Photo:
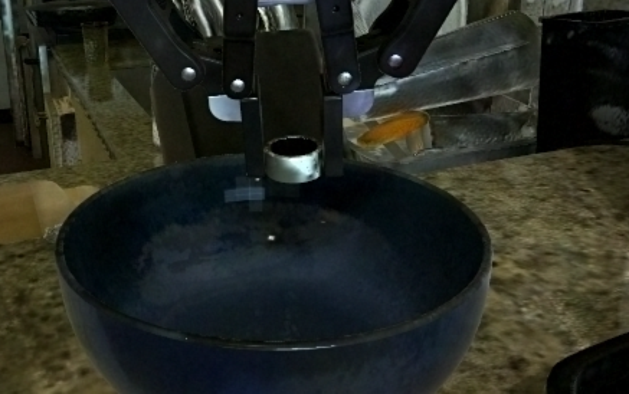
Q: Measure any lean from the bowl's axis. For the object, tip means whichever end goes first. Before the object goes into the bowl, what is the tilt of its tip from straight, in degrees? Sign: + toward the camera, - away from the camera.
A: -5°

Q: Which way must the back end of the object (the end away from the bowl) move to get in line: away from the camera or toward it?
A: Away from the camera

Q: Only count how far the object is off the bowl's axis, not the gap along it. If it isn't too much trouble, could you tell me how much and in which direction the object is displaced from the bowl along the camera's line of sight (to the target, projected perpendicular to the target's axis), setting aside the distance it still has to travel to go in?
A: 3 mm toward the camera

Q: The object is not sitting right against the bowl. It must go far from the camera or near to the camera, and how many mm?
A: Far from the camera, by 3 mm.

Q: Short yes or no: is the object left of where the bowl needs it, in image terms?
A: No
